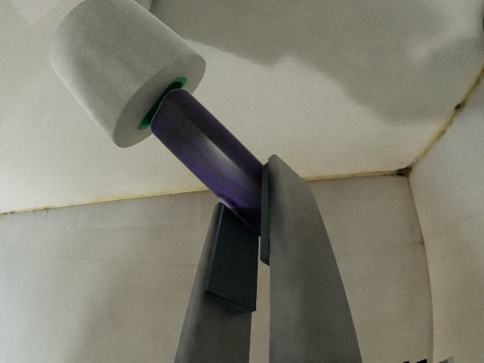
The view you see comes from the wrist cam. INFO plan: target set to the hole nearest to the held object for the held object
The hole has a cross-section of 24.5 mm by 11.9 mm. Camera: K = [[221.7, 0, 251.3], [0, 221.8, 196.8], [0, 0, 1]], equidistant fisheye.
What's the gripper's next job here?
Turn the held object 18 degrees clockwise, as seen from its tail end. Shift the held object 3.7 mm to the far side. Then slide it straight in.

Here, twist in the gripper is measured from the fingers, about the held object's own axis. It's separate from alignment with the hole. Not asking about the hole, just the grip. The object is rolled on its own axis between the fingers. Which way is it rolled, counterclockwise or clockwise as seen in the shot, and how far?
Counterclockwise, 10°

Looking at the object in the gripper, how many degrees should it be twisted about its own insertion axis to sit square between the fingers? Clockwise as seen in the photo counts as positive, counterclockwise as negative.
10°
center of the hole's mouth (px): [161, 103]
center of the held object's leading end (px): [162, 105]
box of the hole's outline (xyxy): [141, 81, 182, 125]
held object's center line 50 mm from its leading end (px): [249, 191]
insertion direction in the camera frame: [-0.69, -0.69, -0.22]
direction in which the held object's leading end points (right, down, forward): [-0.70, -0.69, -0.20]
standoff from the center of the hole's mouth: 2.2 mm
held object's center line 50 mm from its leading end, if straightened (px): [248, 192]
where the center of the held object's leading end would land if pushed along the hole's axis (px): [158, 102]
